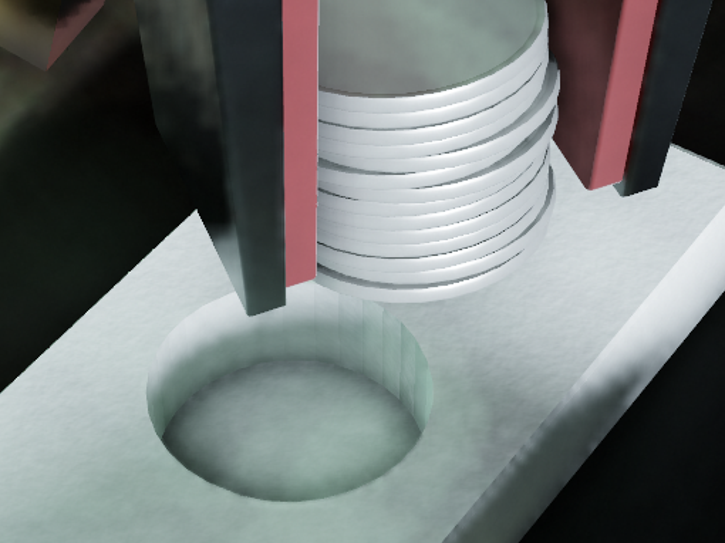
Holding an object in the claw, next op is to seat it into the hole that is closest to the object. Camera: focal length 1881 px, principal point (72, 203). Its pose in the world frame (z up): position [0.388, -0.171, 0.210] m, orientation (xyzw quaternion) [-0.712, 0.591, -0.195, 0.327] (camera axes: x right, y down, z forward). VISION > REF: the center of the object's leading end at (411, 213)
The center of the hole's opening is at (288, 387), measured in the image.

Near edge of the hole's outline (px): (285, 505)
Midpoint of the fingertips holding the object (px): (399, 146)
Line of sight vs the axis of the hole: 39°
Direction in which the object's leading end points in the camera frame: [0.15, 0.79, 0.59]
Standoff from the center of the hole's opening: 20.4 mm
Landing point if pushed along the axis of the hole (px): (407, 356)
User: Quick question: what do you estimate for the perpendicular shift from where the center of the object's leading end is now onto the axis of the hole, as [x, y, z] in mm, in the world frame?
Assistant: [-5.5, 11.1, 0.0]
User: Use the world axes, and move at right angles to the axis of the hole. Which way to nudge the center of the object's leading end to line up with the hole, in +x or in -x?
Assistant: -x
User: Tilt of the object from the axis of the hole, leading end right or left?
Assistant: Right
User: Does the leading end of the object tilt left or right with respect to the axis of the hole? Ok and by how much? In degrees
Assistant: Right, 4°
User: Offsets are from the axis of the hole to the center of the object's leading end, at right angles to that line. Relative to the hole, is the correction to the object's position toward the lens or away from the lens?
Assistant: Toward the lens
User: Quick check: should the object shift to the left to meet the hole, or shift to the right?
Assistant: It should shift to the left.
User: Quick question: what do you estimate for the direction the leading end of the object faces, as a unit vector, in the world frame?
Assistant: [-0.14, -0.08, -0.99]
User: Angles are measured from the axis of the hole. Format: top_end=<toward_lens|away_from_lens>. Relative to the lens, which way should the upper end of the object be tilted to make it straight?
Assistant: top_end=toward_lens
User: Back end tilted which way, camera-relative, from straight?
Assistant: Away from the camera.
